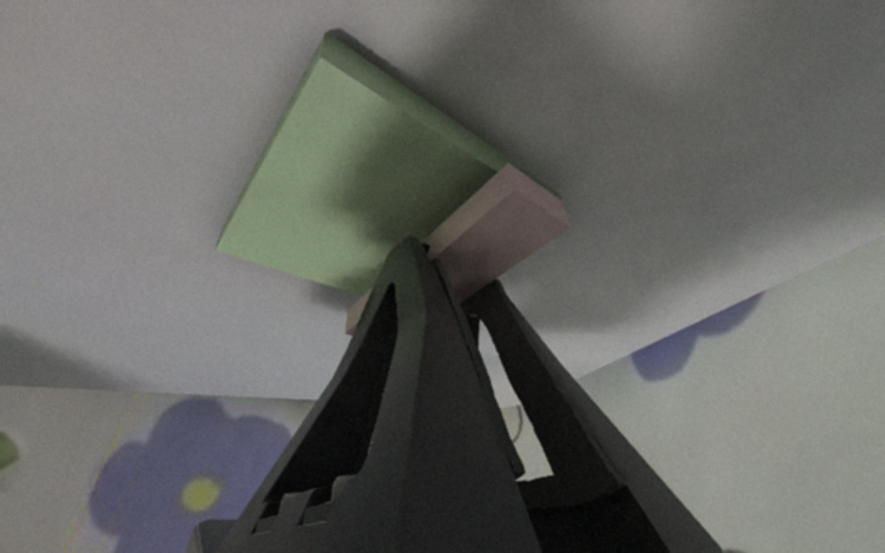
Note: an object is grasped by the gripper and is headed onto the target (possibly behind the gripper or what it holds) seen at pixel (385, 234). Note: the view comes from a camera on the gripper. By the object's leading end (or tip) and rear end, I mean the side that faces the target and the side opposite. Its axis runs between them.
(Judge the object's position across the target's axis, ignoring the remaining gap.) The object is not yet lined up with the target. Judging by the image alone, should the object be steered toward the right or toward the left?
Toward the left
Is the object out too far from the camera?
Yes
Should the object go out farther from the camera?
No
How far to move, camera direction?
2.2 mm toward the camera.
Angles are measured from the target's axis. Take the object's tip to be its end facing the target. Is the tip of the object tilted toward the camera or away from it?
away
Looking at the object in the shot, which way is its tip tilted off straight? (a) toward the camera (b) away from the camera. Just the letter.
b
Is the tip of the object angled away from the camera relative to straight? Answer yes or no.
yes
